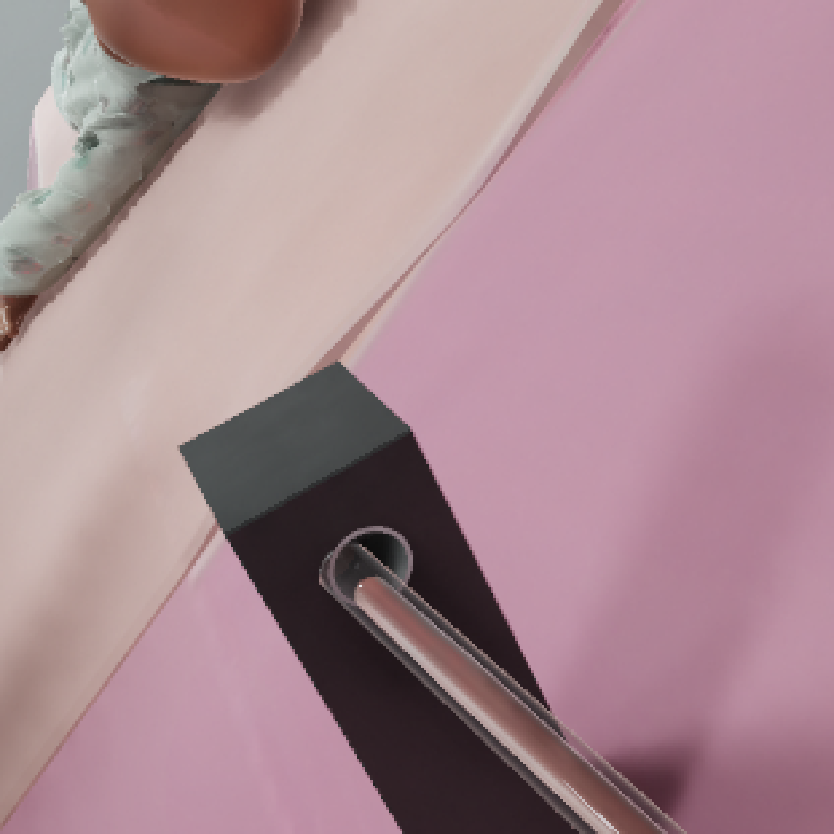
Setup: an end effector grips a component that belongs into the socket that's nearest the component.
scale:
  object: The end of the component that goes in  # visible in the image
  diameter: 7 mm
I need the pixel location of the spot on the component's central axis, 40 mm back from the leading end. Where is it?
(566, 772)
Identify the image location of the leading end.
(337, 561)
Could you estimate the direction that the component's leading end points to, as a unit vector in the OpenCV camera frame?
[-0.72, -0.53, 0.45]
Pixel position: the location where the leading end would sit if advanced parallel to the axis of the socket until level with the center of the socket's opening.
(326, 546)
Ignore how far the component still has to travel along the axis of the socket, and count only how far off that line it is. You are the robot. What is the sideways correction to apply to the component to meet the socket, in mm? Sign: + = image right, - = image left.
+5.6 mm
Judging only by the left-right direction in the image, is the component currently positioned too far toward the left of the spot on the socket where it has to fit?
Yes
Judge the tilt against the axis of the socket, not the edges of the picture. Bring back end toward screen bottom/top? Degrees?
Toward screen top, 22°
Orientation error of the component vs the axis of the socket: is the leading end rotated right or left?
left
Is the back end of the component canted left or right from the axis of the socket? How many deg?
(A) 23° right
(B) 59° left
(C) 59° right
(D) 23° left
A
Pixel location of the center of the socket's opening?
(371, 567)
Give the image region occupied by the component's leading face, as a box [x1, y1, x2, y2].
[315, 538, 359, 584]
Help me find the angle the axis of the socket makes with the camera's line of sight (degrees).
28°
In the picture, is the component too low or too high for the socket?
It's too high in the picture.
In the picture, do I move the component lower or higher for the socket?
Move it lower in the picture.
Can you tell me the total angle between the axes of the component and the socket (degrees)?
33°
